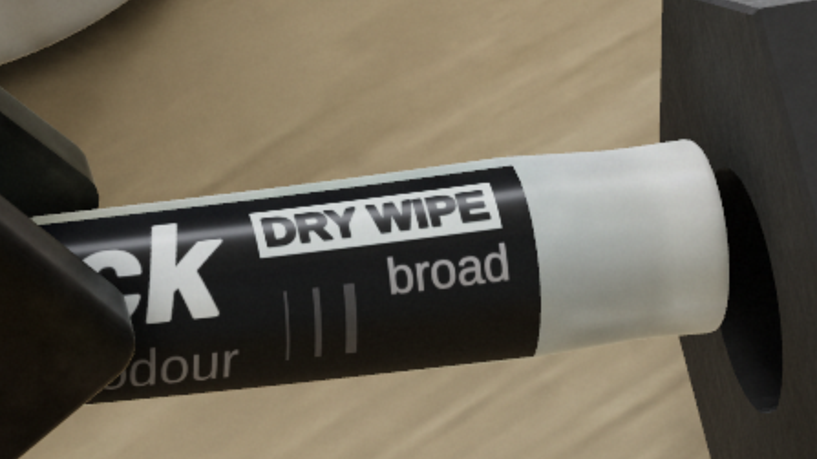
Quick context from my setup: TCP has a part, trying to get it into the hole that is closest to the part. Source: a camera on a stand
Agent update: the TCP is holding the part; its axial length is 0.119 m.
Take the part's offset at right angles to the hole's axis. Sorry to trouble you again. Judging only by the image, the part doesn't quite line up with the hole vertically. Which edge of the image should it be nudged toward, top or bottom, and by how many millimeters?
Bottom, 5.8 mm
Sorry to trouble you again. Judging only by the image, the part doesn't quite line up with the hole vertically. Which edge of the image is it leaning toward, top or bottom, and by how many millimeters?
Top, 5.8 mm
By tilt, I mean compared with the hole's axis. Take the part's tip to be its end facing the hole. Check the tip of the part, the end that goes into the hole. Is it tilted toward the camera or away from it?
Away from it
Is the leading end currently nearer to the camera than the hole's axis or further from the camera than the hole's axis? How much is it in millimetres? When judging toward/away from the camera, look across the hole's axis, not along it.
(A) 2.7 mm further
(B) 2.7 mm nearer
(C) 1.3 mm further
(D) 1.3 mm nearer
B
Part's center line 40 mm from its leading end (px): (279, 285)
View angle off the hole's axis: 76°
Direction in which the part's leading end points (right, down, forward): [0.95, -0.10, 0.31]
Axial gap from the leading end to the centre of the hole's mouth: 3.7 mm
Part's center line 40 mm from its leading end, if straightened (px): (280, 308)
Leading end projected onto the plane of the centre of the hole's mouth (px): (740, 231)
